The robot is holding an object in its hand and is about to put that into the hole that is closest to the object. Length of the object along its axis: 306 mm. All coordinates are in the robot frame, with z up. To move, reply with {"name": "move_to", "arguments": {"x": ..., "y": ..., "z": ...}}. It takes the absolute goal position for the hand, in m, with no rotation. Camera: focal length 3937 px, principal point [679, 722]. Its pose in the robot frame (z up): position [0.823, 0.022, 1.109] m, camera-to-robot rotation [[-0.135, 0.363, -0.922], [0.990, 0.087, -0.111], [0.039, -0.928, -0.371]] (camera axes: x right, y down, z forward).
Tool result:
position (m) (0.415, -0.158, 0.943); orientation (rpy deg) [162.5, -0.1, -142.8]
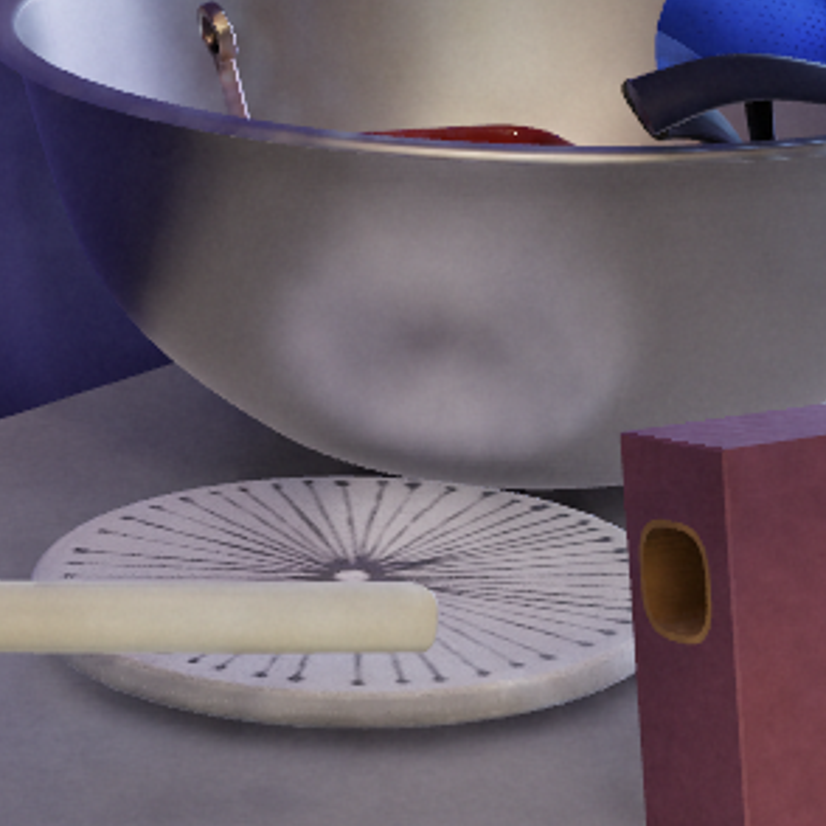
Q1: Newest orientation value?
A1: [162.5, -0.1, -142.8]
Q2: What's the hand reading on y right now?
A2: -0.158
